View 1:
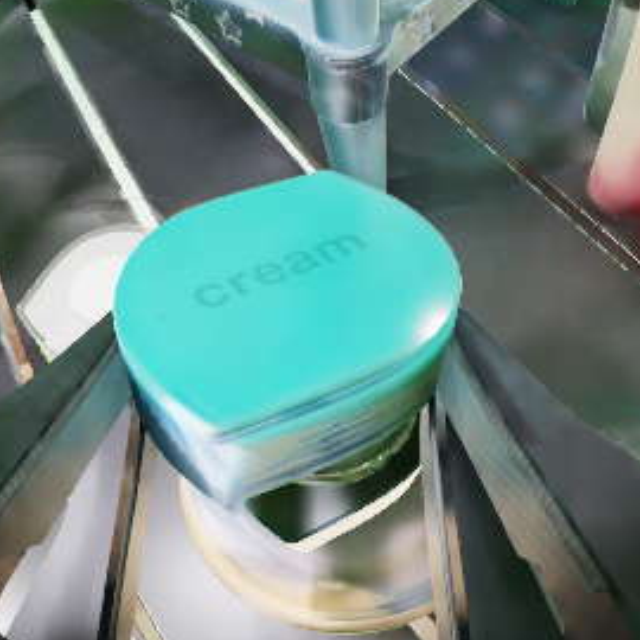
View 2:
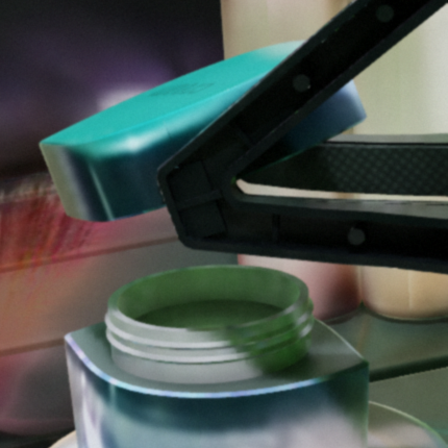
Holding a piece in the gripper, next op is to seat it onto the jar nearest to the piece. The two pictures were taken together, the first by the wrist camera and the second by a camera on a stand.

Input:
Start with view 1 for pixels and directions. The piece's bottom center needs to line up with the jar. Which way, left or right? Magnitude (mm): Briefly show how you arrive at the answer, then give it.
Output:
Bottom at (288, 343), jar at (321, 384)
Gap along the axis ≈ 24.6 mm
Pushed straight on, it lands at (301, 400)
Its miss has a component of 22.8 px left
Scale that way ≈ 5.37 px/mm
Offset = 22.8 / 5.37 = 4.2 mm
So: right, 4.2 mm

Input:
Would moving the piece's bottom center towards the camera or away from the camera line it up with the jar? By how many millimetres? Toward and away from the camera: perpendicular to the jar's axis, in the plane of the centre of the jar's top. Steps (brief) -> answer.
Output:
View 1: bottom at (288, 343), jar at (321, 384)
View 2: bottom at (212, 169), jar at (207, 297)
Let g be the gap along the axis, d the offset away from view 1's camera, and s the offset to the right in view 1
s ≈ -4.2 mm
In view 1 it looks 7.0 mm out along the axis: 0.39 g + 0.92 d + 0.04 s = 7.0
In view 2 it looks 21.8 mm out along the axis: 0.94 g + 0.01 d + 0.33 s = 21.8
Solving: g = 24.7 mm, d = -2.7 mm
So: away, 2.7 mm

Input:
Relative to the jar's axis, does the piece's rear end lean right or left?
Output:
right

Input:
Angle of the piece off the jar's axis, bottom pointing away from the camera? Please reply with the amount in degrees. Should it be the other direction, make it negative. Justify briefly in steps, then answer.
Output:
Bottom at (288, 343)
10 mm back along its center line: (287, 295)
If it were straight, that would be at (281, 313)
The difference has a component of 18.7 px away from the camera
At about 5.99 px/mm, that's 18.7 / 5.99 = 3.1 mm
Its rear end leans asin(3.1 / 10) = 18° that way, so its bottom points towards the camera
So: -18

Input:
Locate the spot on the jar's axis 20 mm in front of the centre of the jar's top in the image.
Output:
(314, 337)

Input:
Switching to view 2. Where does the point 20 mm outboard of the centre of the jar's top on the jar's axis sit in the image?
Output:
(200, 188)

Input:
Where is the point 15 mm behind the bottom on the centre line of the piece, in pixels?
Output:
(180, 89)

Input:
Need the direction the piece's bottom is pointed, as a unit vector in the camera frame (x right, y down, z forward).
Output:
[0.38, 0.91, 0.15]

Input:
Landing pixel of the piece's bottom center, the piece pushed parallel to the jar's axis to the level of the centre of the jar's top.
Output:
(221, 304)

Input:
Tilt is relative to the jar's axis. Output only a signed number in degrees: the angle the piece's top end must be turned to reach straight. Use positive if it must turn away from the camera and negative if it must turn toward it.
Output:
-9

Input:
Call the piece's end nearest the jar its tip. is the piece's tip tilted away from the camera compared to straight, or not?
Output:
no
